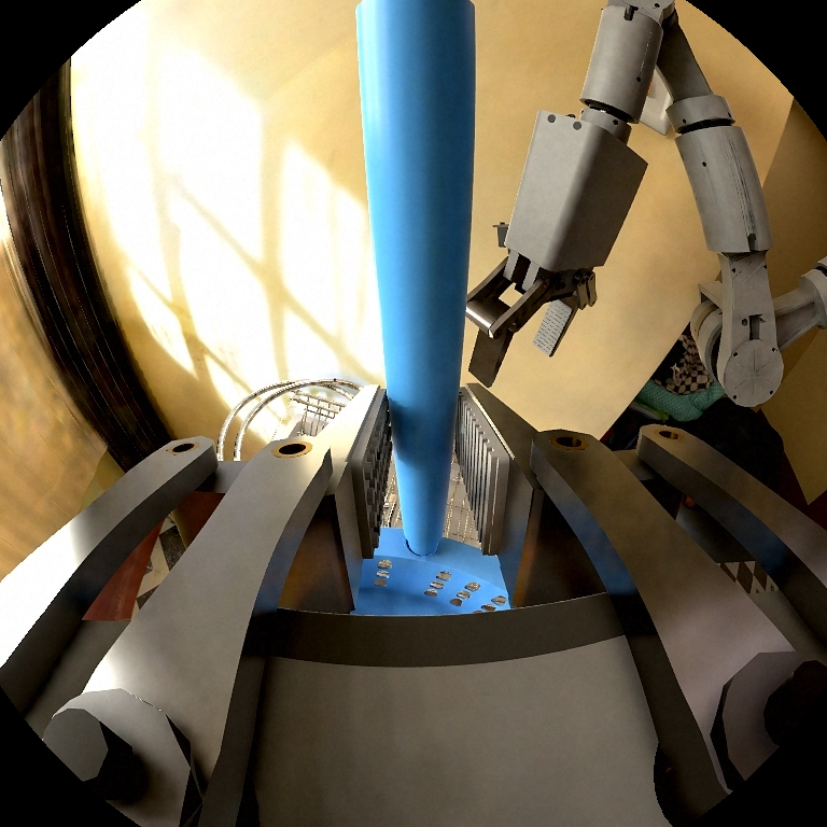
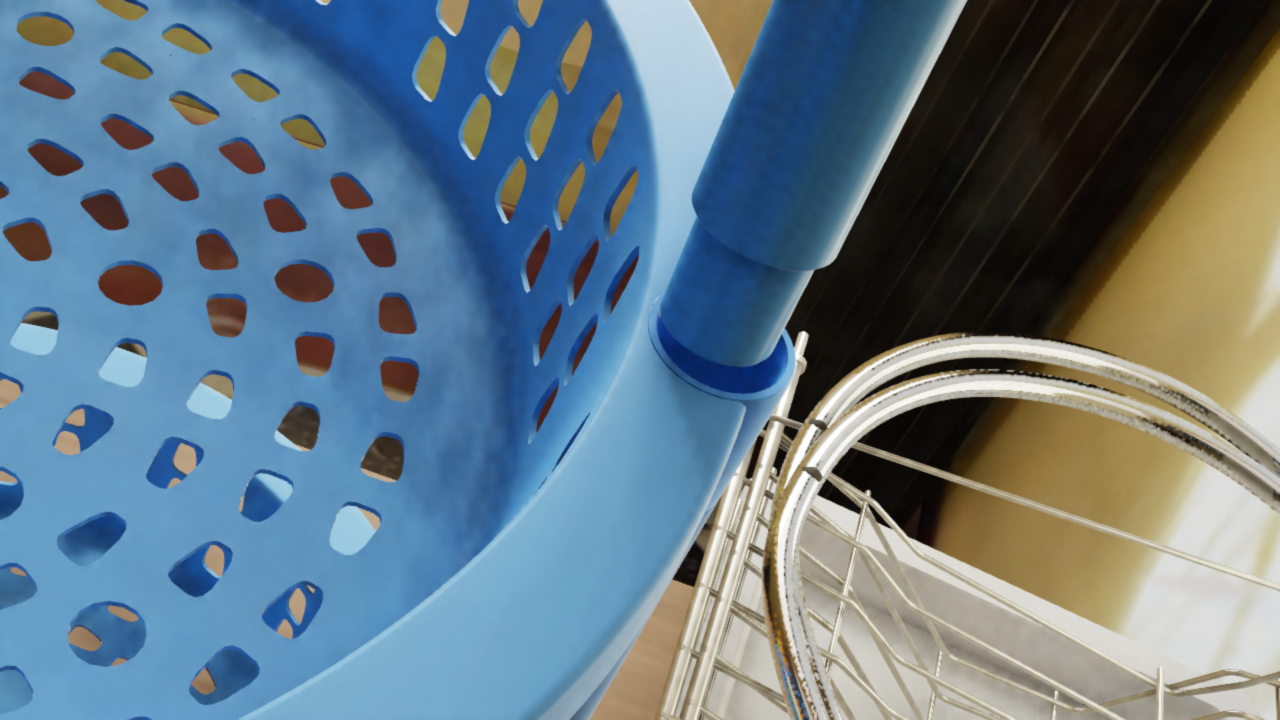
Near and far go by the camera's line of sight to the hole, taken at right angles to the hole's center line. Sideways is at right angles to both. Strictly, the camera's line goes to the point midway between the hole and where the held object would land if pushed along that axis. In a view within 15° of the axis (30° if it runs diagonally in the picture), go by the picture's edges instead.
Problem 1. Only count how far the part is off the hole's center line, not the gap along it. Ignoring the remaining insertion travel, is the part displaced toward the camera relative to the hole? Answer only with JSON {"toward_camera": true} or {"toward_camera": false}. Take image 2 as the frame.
{"toward_camera": true}
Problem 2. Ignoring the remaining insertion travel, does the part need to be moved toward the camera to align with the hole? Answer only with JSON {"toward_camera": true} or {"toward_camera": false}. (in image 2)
{"toward_camera": false}
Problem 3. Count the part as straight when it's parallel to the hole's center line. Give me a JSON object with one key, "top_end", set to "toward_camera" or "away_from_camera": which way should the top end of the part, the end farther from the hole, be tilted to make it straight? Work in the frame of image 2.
{"top_end": "toward_camera"}
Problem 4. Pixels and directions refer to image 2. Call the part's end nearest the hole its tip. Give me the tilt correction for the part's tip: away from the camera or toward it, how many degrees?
Away from the camera, 10°
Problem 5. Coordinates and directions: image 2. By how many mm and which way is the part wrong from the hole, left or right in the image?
1.6 mm left
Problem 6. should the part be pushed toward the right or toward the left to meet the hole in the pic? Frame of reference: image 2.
toward the right
